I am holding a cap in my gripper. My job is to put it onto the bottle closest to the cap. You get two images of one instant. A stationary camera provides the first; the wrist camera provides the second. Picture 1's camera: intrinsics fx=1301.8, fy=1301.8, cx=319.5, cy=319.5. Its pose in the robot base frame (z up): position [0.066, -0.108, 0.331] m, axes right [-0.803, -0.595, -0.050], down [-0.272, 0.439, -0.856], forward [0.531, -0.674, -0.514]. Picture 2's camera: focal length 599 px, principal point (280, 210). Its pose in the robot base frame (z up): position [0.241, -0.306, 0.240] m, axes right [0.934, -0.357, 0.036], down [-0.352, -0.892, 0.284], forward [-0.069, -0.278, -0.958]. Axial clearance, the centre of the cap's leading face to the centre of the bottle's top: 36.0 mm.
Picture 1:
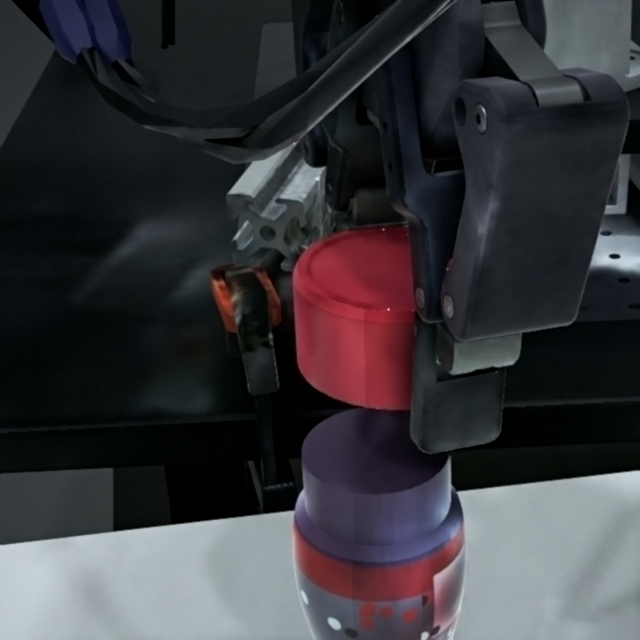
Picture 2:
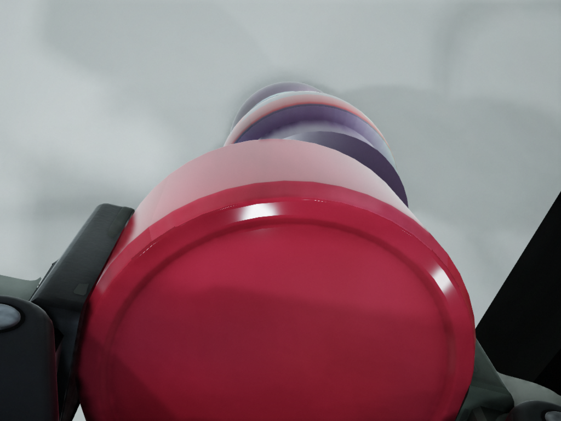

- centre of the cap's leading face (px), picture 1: (396, 359)
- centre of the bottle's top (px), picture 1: (375, 448)
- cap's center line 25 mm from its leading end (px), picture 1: (395, 272)
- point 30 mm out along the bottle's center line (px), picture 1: (372, 358)
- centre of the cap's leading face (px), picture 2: (268, 286)
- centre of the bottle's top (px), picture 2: (317, 222)
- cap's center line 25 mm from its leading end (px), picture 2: (278, 372)
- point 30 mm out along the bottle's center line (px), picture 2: (333, 273)
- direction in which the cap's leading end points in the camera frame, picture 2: [-0.07, -0.33, 0.94]
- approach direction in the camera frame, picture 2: [-0.04, -0.28, 0.96]
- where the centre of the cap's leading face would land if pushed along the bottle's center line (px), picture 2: (266, 221)
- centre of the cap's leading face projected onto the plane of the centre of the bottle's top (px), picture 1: (398, 469)

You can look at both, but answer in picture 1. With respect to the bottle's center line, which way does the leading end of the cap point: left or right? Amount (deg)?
left, 1 degree

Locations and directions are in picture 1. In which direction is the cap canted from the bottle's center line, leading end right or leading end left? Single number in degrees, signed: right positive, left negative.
-1

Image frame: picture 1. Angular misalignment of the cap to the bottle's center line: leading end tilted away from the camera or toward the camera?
toward

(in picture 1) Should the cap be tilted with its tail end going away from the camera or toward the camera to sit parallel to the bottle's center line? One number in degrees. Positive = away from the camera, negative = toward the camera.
-3

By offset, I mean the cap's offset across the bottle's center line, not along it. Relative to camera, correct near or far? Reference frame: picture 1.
Far

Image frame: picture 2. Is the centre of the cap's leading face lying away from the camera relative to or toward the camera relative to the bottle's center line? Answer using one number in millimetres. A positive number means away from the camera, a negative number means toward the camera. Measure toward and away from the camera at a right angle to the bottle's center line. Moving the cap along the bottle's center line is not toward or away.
-2.4

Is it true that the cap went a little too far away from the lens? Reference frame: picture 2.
No
